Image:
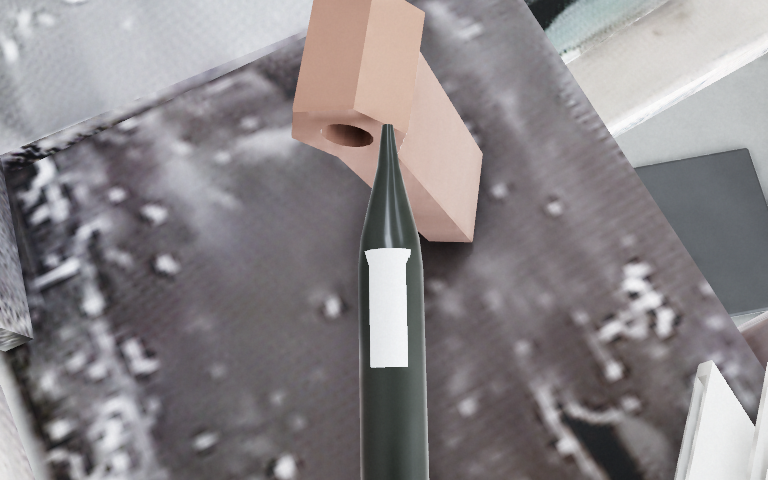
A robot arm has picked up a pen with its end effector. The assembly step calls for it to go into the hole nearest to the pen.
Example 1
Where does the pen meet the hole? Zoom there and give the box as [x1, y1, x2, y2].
[230, 10, 570, 350]
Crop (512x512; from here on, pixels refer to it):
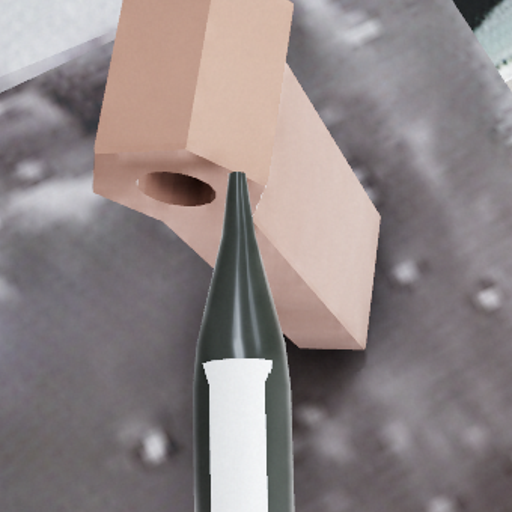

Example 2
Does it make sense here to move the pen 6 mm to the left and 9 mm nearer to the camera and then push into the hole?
Not yet. That move goes the wrong way. Swing the pen's tail end 10° to the left and 5° nearer to the camera, pivoting on its leading end. Move the pen 6 mm to the left and 9 mm further from the camera. Then push it straight in.

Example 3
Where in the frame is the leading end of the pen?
(237, 174)

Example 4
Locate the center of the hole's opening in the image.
(176, 189)

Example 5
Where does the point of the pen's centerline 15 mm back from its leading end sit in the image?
(240, 334)

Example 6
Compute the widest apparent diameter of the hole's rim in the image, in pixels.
82

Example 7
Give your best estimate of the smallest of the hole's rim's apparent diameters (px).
32

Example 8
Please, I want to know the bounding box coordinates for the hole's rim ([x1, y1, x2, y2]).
[136, 171, 215, 206]

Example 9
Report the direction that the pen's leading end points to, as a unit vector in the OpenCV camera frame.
[-0.02, -0.98, 0.18]

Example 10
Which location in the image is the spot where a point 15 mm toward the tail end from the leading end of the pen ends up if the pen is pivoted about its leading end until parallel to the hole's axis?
(213, 329)

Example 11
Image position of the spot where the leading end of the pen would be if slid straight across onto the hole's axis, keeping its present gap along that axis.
(174, 202)

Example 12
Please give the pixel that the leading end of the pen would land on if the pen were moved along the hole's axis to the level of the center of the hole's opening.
(239, 160)
